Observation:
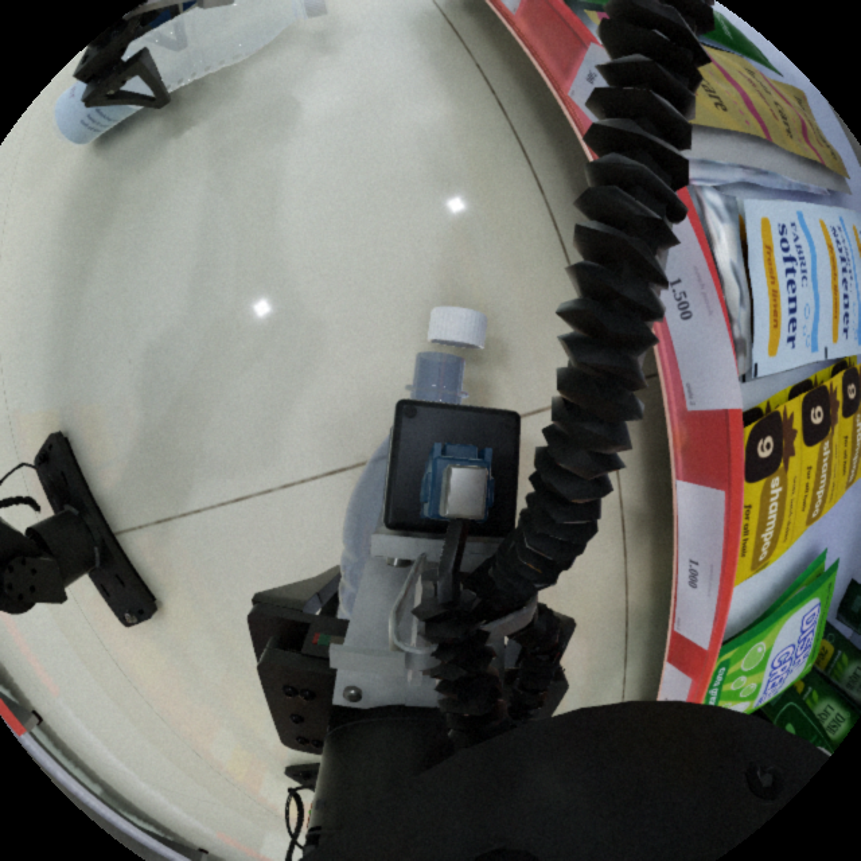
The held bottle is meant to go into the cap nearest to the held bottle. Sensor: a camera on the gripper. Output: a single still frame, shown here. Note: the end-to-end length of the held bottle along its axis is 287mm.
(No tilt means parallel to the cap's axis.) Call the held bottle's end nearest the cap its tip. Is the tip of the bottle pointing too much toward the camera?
No
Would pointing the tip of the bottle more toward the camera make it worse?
No
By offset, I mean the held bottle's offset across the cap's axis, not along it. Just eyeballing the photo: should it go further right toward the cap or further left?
It should go further right.
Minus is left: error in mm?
-6.6 mm
